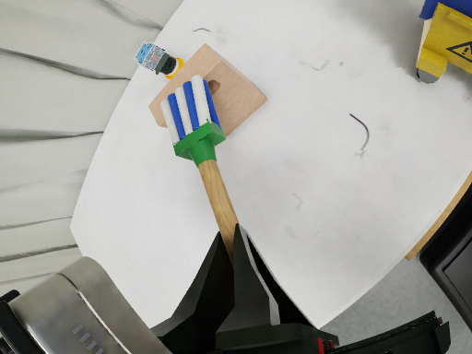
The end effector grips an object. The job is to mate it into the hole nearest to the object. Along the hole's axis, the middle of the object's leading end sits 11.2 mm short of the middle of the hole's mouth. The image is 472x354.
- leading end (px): (182, 92)
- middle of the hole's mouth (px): (201, 97)
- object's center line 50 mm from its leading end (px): (199, 143)
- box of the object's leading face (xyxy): [157, 72, 208, 110]
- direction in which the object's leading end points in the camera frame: [-0.35, -0.88, 0.31]
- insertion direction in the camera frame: [-0.52, -0.81, 0.28]
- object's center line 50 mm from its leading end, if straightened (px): (212, 138)
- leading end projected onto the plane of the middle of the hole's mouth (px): (177, 84)

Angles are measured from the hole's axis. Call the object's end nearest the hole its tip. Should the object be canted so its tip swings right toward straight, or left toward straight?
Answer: Left

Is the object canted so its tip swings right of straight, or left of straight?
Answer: Right

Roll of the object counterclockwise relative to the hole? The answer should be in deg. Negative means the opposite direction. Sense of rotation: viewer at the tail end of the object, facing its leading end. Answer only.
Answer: -4

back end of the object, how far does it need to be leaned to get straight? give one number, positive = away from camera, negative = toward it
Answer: +3°

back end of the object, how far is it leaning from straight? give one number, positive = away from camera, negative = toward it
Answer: -3°

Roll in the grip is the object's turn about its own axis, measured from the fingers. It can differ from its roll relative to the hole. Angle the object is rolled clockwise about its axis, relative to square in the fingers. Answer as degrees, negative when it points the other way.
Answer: 1

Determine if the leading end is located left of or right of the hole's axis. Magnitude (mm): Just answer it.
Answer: left, 10.9 mm

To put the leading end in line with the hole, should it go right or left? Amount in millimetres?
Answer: right, 10.9 mm

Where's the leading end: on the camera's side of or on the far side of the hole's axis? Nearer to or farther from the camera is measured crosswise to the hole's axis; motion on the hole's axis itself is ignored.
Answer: camera's side

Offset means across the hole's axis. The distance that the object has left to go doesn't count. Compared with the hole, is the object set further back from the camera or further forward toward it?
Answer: Further forward

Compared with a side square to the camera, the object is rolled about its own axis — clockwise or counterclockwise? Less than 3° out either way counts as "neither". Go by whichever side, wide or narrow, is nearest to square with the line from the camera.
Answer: counterclockwise
